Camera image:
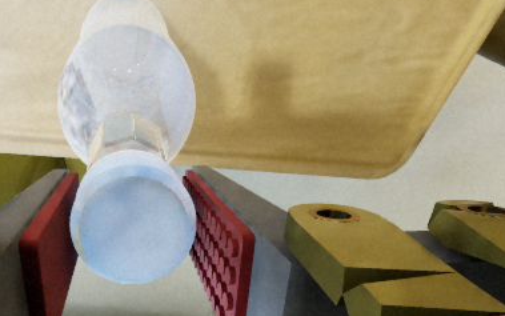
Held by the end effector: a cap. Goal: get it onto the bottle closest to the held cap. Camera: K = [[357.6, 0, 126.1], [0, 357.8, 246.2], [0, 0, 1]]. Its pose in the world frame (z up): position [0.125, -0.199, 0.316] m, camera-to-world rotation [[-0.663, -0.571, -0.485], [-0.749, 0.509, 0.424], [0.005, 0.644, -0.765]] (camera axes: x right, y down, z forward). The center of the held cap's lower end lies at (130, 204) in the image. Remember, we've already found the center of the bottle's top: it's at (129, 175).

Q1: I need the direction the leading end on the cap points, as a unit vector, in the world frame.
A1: [-0.21, 0.21, -0.96]
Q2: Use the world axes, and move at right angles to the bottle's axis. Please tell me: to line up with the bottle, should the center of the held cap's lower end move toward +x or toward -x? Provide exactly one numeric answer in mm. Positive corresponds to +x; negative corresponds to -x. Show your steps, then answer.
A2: Move to the right ≈ -0.3 mm, along [-0.64, -0.77, 0.00]
Move further from the camera ≈ -3.3 mm, along [-0.77, 0.64, 0.00]
x: -0.3 × -0.64 + -3.3 × -0.77 = 2.7 mm
Answer: +2.7
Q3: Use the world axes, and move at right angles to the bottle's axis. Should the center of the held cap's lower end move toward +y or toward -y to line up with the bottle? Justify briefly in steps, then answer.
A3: Move to the right ≈ -0.3 mm, along [-0.64, -0.77, 0.00]
Move further from the camera ≈ -3.3 mm, along [-0.77, 0.64, 0.00]
y: -0.3 × -0.77 + -3.3 × 0.64 = -1.9 mm
Answer: -y
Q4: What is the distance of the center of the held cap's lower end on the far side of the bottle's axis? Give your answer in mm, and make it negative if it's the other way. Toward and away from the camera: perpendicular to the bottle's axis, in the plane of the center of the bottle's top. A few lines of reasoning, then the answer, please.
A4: Leading end at (130, 204), bottle at (129, 175)
Gap along the axis ≈ 11.3 mm
Pushed straight on, it lands at (130, 184)
Its miss has a component of 9.3 px further from the camera
Scale that way ≈ 2.77 px/mm
Offset = 9.3 / 2.77 = 3.4 mm
Answer: +3.4
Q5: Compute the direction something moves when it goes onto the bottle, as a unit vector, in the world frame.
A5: [0.00, 0.00, -1.00]
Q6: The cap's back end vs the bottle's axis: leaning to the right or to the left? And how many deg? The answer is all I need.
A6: 2° right
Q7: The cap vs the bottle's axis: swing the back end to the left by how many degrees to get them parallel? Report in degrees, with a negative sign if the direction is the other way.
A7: +2
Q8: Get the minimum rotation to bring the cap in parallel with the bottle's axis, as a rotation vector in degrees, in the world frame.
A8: [-12, -12, 0]
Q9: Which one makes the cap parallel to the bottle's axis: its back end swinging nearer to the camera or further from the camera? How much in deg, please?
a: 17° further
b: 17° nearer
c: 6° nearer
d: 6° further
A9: a
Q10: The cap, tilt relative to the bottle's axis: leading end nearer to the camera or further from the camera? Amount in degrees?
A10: 17° further
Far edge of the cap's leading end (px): (132, 253)
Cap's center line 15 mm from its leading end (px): (132, 220)
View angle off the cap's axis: 16°
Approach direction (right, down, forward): [0.00, -0.64, 0.76]
